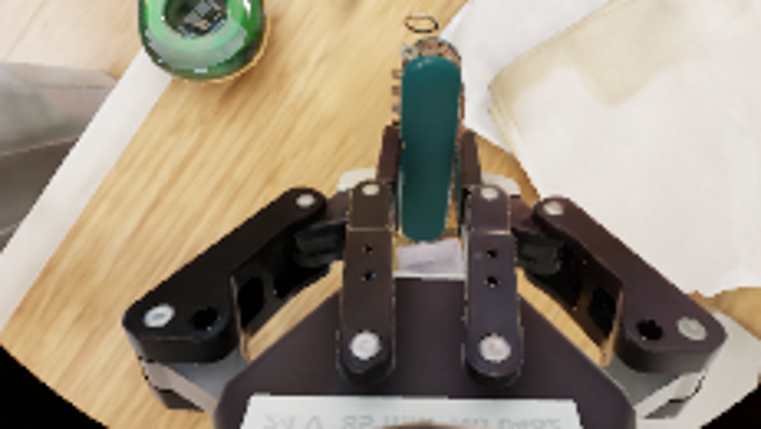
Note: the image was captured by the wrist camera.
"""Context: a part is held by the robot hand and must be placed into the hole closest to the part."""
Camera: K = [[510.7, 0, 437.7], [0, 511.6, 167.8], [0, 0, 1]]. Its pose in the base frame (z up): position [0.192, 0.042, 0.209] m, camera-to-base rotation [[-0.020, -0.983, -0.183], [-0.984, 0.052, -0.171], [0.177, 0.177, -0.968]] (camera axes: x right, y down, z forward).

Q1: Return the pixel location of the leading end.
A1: (422, 231)
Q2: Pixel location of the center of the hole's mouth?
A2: (431, 263)
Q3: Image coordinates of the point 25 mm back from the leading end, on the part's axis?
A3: (424, 191)
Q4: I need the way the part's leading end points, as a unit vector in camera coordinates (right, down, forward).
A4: [-0.05, 0.72, 0.70]
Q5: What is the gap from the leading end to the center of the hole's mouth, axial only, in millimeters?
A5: 1
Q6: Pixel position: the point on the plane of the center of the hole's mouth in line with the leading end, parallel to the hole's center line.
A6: (422, 232)
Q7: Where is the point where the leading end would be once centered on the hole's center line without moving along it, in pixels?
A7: (431, 262)
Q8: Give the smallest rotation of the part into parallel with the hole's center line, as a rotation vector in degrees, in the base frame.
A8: [-1, 0, 1]
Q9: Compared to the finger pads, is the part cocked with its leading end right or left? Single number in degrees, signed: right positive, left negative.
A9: 0.1
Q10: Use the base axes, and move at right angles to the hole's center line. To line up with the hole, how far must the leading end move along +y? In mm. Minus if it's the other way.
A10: -2
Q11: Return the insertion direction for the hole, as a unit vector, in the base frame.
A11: [-0.83, -0.06, -0.55]
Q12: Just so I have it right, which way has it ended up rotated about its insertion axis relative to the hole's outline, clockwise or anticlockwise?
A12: Clockwise
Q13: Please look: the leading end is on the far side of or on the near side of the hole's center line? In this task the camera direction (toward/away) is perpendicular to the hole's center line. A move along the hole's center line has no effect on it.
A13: far side
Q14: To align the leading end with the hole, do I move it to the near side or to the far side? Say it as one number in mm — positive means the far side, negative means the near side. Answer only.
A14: -16
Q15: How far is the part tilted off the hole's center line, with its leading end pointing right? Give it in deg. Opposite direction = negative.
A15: -1.5
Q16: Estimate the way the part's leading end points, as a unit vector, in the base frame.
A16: [-0.83, -0.03, -0.55]
